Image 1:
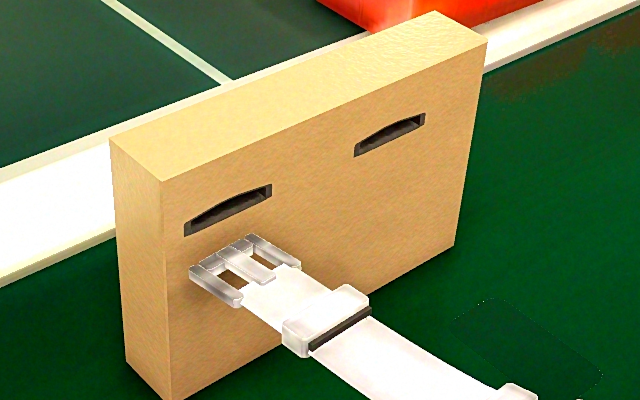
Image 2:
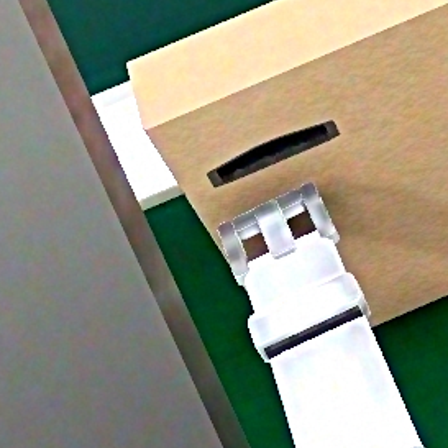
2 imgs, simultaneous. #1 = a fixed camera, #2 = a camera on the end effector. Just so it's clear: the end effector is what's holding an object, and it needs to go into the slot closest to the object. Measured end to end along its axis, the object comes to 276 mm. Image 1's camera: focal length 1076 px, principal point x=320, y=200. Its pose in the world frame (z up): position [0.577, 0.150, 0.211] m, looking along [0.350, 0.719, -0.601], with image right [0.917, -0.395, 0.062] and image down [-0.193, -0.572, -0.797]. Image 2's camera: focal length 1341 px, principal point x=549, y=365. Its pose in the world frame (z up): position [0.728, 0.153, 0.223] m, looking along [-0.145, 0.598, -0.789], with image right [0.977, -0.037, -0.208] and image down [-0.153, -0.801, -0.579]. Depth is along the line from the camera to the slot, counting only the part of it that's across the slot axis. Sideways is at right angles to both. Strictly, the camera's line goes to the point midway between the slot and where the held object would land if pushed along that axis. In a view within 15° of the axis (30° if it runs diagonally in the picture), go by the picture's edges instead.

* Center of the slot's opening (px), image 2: x=272, y=152
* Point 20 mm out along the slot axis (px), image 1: x=283, y=251
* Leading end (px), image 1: x=219, y=251
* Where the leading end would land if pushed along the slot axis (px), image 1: x=210, y=244

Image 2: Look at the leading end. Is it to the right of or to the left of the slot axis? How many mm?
Left, 4.2 mm

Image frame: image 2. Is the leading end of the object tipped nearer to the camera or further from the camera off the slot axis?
Further

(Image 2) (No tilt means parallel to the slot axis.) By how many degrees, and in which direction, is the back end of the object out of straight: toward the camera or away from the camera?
6°, toward the camera

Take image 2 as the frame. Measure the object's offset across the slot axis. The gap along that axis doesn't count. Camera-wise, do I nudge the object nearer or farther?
nearer

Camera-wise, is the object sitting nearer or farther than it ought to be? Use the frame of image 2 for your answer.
farther
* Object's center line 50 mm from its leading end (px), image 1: x=368, y=353
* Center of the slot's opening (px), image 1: x=229, y=207
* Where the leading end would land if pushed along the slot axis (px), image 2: x=262, y=193
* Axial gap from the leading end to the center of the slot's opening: 3.5 mm
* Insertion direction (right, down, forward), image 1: [-0.66, -0.49, 0.58]
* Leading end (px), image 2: x=266, y=204
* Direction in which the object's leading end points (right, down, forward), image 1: [-0.68, -0.39, 0.62]
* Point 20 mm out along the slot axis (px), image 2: x=295, y=220
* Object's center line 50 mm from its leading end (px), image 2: x=322, y=371

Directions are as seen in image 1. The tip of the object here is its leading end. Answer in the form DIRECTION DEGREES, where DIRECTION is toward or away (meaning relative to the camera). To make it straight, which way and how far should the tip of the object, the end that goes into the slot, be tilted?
toward 4
